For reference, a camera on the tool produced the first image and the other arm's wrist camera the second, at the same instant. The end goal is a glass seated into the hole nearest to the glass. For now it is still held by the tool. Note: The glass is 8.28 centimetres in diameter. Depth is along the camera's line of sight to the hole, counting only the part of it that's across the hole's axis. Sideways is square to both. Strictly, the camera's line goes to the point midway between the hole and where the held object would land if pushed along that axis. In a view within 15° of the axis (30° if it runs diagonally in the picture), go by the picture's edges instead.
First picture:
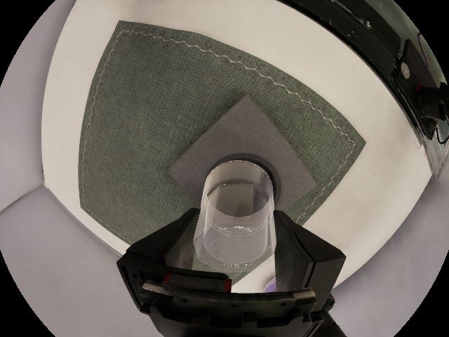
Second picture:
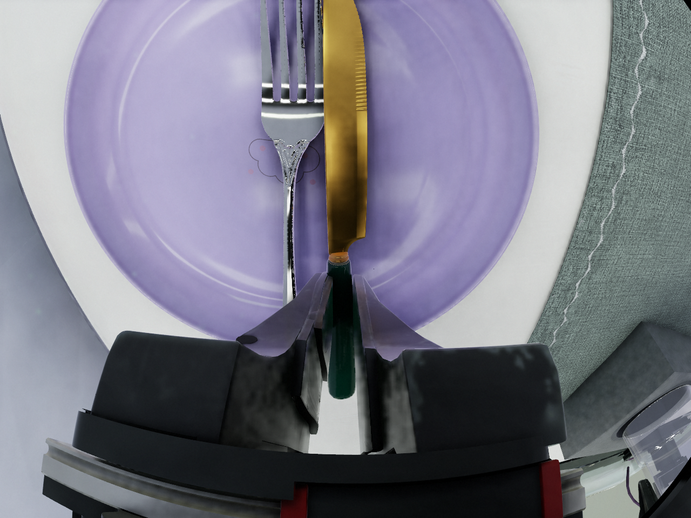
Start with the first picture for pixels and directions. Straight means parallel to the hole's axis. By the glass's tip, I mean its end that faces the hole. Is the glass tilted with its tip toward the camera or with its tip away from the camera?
It's tilted 4° with its tip toward the camera.
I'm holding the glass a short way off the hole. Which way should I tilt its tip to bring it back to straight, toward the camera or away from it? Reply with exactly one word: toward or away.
away
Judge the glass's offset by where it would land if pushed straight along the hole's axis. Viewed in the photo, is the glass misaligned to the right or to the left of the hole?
Left
